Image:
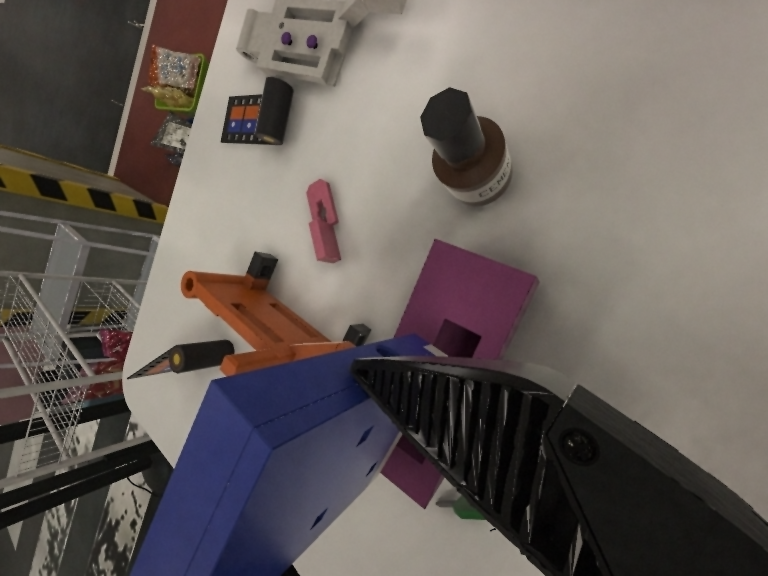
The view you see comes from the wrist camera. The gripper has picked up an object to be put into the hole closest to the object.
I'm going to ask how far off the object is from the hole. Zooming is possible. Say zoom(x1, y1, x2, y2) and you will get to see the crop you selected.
zoom(140, 156, 560, 576)
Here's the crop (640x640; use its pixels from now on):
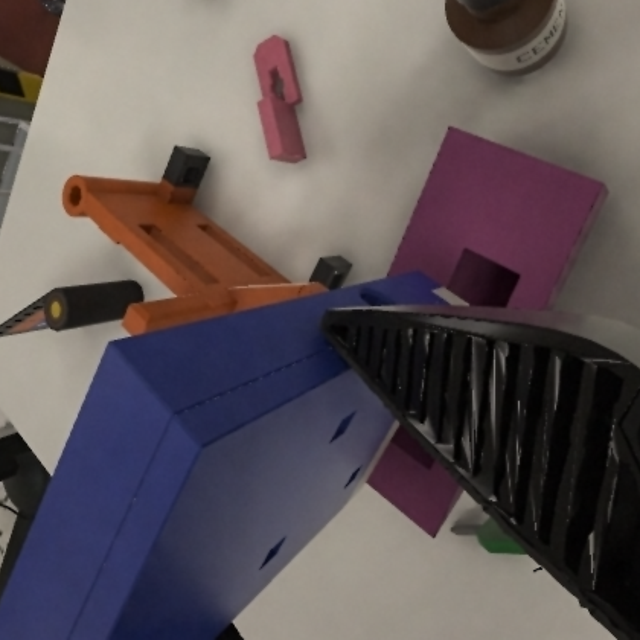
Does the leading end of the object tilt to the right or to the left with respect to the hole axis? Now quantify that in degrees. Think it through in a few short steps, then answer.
Leading end at [389, 381]
50 mm back along its center line: [301, 440]
If it were straight, that would be at [300, 439]
The difference has a component of 1.7 px to the right
At about 3.43 px/mm, that's 1.7 / 3.43 = 0.5 mm
Its back end leans asin(0.5 / 50) = 1° that way, so its leading end points to the left
=> Left, 1°
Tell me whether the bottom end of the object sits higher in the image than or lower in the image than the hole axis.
Lower
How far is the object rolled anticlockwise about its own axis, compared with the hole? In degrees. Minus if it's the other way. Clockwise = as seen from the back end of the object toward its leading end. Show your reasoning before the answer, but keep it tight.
Across its leading end, its midline runs from [367, 362] to [413, 400]
Matched to the hole, that would run from [365, 365] to [414, 398]
So it's rolled about 6° clockwise
=> -6
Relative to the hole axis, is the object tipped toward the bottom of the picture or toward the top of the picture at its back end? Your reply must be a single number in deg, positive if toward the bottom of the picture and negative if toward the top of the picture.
0
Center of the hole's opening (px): [447, 359]
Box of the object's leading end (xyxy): [320, 269, 469, 488]
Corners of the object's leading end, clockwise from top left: [418, 269], [469, 304], [362, 488], [320, 447]
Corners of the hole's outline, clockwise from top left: [464, 247], [520, 274], [429, 470], [381, 434]
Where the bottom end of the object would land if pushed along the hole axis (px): [406, 370]
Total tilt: 1°
